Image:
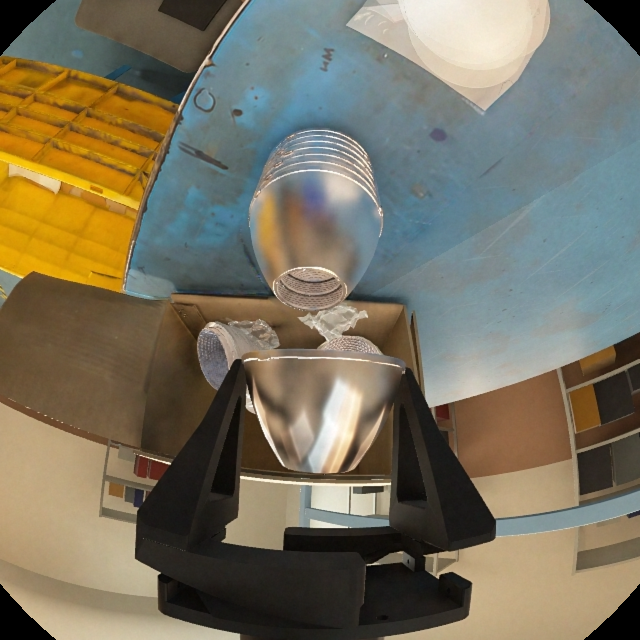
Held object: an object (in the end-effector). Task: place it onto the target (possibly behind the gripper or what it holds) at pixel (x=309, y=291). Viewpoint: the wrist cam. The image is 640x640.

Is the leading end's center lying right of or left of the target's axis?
Right
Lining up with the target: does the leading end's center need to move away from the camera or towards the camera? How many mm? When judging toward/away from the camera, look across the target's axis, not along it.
17.7 mm towards
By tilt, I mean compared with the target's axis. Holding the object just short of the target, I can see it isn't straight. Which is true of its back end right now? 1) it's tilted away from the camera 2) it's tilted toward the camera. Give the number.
1
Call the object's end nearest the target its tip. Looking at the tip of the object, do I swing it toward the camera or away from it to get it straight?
Away
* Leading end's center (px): (323, 364)
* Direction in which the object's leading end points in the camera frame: [0.05, -0.96, 0.28]
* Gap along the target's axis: 25.7 mm
